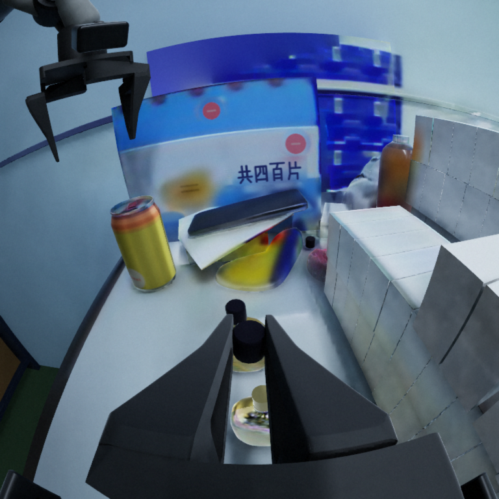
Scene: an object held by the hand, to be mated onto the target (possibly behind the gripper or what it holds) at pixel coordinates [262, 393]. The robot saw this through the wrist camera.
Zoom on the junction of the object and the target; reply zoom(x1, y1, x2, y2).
zoom(210, 320, 320, 430)
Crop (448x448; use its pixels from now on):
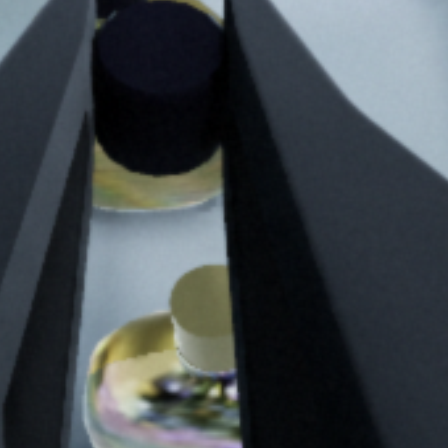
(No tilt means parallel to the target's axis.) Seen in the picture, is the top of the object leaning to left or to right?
right
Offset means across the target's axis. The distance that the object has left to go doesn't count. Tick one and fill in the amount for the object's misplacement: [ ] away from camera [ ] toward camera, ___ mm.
Away from camera, 6.2 mm
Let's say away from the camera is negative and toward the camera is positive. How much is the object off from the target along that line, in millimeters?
-6.2 mm
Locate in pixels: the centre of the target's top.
(212, 300)
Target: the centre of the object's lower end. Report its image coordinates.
(160, 125)
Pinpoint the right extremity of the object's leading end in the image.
(226, 118)
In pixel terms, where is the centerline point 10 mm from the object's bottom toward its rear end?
(161, 69)
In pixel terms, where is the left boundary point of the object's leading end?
(92, 130)
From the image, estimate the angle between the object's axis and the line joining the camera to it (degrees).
37°
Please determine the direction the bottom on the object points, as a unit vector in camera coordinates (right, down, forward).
[-0.01, 0.86, 0.51]
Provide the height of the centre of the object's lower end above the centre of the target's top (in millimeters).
33.2 mm
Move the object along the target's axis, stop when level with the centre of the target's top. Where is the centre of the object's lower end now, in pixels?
(184, 265)
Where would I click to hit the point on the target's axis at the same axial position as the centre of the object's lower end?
(193, 164)
